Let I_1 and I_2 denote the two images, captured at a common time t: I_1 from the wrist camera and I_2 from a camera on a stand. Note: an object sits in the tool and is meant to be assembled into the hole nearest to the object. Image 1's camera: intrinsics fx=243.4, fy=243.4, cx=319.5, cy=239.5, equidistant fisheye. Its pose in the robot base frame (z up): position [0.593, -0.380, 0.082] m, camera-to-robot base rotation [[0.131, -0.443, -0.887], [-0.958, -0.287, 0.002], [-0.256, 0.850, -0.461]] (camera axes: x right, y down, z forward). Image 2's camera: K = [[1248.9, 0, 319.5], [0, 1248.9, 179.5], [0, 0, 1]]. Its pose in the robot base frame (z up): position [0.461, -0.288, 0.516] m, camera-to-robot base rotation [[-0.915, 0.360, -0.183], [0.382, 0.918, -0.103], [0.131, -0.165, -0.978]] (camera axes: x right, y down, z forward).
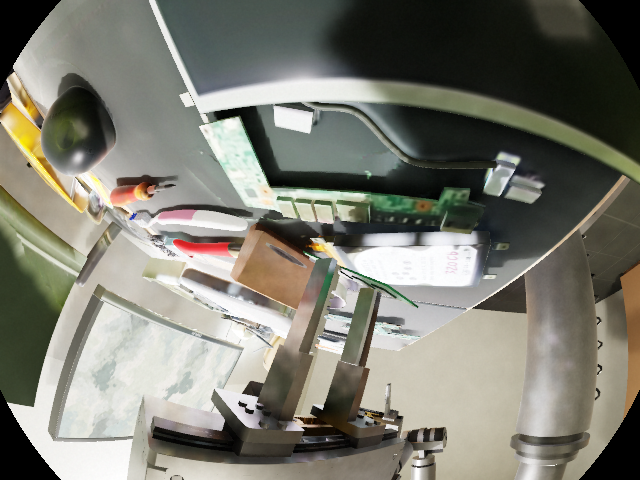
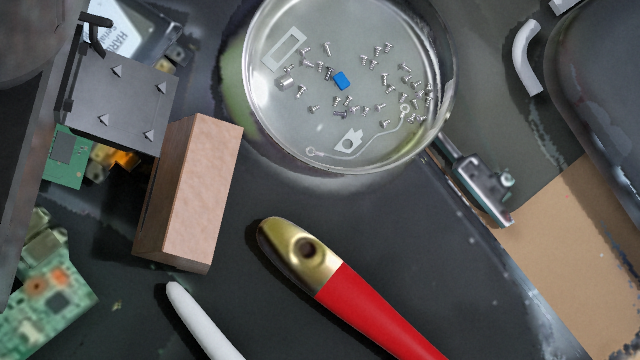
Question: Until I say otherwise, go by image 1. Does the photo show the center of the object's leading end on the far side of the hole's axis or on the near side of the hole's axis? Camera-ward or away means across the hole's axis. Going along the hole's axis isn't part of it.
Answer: Far side
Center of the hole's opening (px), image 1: (287, 256)
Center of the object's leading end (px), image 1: (320, 262)
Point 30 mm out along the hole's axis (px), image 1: (308, 263)
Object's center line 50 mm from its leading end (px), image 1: (376, 285)
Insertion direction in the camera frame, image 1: [-0.54, -0.09, 0.83]
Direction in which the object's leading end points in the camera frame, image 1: [-0.53, -0.15, 0.84]
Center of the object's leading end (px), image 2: (89, 154)
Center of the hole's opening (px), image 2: (150, 194)
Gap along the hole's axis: 26.8 mm
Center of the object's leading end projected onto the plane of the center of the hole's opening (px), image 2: (152, 173)
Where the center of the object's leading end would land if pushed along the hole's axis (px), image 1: (300, 256)

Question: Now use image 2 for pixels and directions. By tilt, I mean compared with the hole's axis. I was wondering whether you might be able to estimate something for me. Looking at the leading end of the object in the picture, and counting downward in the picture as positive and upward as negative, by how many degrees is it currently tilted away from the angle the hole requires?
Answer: +2°

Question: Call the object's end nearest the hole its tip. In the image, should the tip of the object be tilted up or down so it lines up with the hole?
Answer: up
